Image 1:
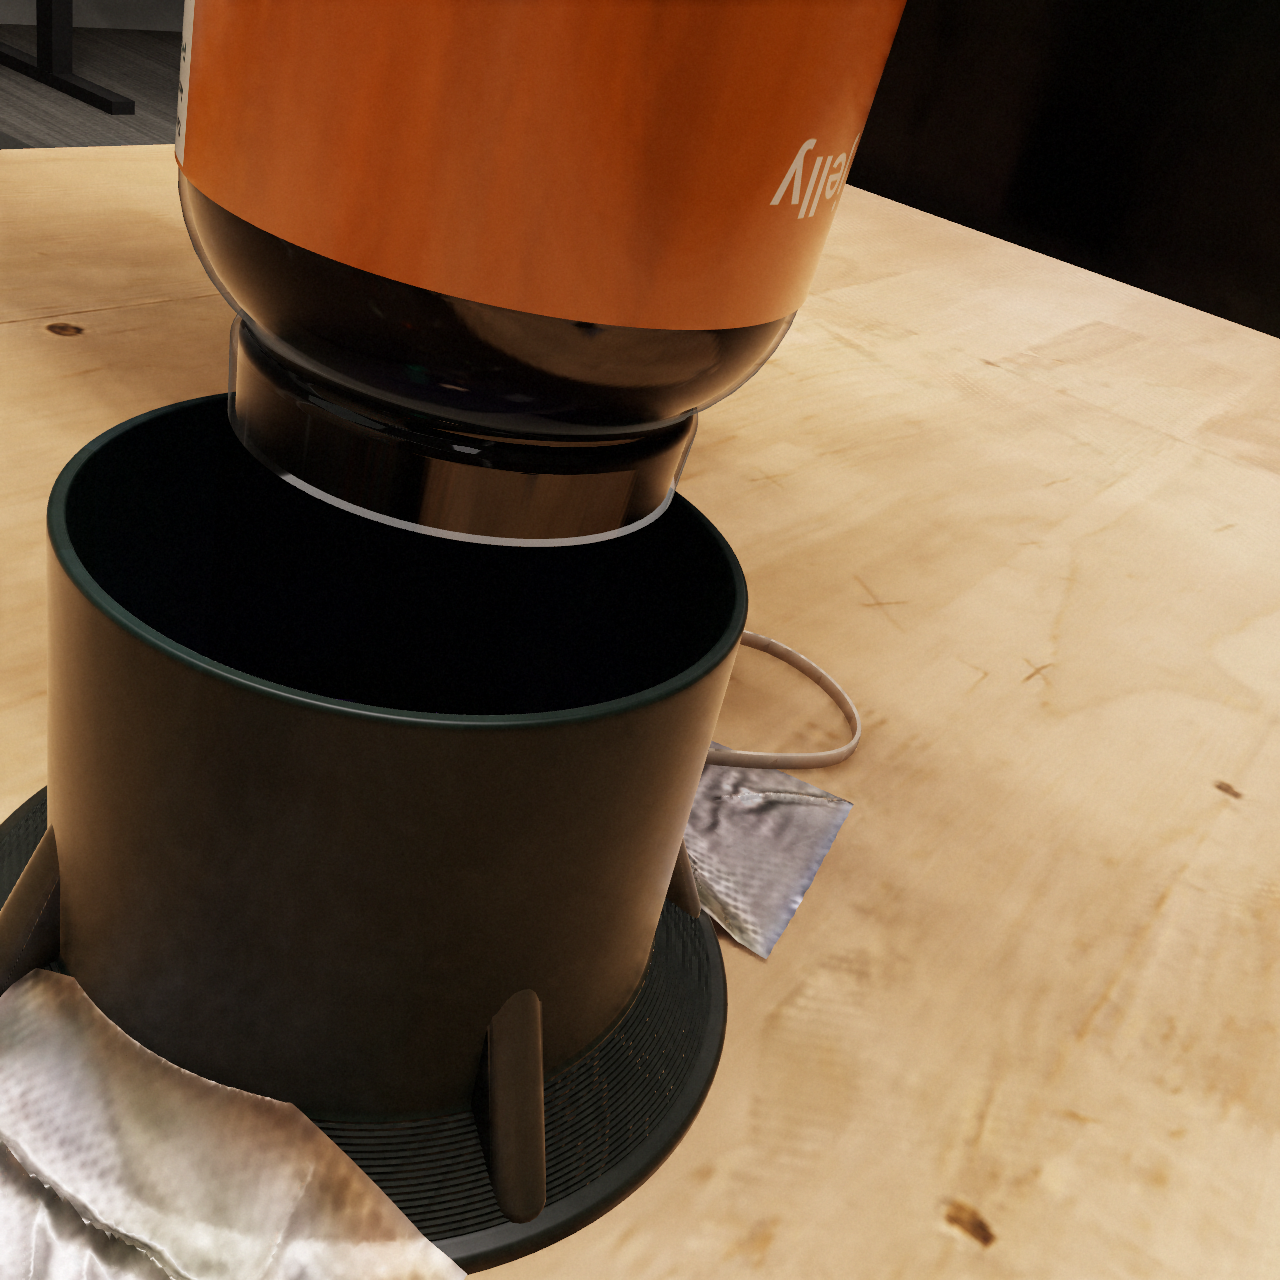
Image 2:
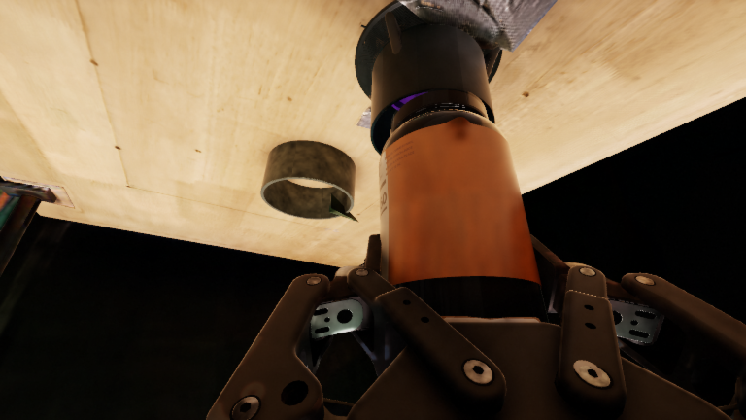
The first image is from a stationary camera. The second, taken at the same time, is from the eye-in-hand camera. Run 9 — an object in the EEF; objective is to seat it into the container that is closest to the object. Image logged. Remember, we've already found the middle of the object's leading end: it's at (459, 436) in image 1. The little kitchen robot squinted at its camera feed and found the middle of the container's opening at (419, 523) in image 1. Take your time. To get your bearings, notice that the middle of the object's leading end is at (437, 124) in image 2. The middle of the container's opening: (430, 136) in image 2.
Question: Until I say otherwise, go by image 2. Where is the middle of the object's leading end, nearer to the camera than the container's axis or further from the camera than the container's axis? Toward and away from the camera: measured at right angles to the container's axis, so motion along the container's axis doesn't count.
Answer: nearer
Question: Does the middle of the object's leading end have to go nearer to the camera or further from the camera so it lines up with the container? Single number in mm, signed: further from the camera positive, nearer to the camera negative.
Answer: 16
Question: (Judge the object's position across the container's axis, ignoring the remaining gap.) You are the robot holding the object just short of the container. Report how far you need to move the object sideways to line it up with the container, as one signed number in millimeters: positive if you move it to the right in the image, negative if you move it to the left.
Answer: -4 mm
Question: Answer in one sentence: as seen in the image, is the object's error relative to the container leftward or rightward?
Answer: Its error is rightward.
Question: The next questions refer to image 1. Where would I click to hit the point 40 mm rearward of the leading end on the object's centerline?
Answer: (519, 108)
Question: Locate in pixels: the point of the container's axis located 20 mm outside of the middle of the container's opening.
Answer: (442, 361)
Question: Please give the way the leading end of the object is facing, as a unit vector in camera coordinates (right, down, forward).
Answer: [-0.23, 0.84, 0.50]
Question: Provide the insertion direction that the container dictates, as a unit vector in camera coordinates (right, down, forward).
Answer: [-0.21, 0.84, 0.50]
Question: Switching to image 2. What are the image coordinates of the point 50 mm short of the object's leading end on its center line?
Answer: (445, 198)
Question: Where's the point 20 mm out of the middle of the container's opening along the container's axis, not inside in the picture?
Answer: (432, 161)
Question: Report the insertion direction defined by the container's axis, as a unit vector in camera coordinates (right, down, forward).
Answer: [0.03, -0.90, 0.43]
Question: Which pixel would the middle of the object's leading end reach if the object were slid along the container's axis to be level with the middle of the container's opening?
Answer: (436, 118)
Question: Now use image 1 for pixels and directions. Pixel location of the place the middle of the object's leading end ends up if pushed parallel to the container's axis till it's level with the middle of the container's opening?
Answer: (454, 469)
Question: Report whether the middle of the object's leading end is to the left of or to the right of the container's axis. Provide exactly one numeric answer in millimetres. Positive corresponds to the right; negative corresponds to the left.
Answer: 3
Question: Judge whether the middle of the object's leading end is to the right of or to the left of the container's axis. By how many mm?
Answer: right, 3 mm
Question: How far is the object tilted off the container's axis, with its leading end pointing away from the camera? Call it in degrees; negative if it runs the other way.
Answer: 0.2
